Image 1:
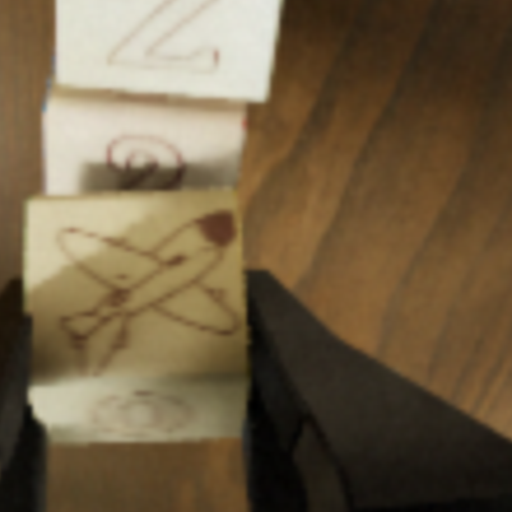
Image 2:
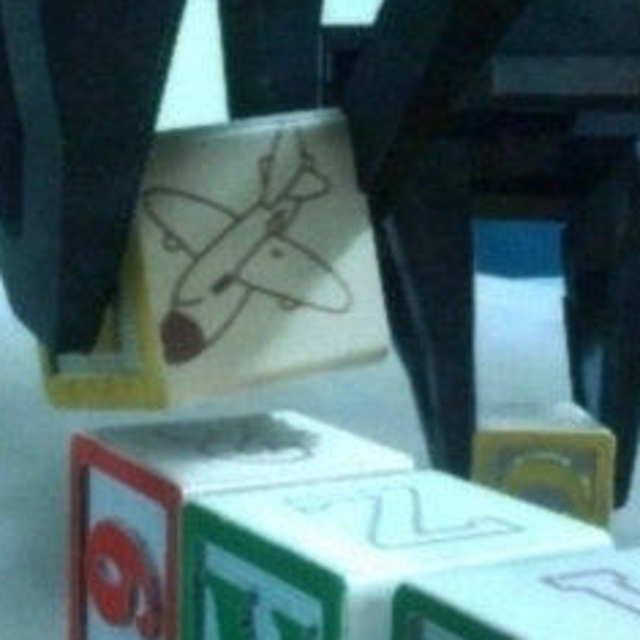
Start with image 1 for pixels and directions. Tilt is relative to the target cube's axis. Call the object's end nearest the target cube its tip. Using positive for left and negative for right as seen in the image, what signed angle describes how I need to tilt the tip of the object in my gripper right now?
-6.7°
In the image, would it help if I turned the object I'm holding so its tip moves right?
Yes
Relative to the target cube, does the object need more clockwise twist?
Yes.
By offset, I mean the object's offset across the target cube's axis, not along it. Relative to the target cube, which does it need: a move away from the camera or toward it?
toward
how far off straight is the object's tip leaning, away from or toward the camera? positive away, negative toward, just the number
-9.6°
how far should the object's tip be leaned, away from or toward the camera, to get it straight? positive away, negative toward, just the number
+9.6°
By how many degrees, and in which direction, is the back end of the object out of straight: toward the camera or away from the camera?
9.6°, away from the camera
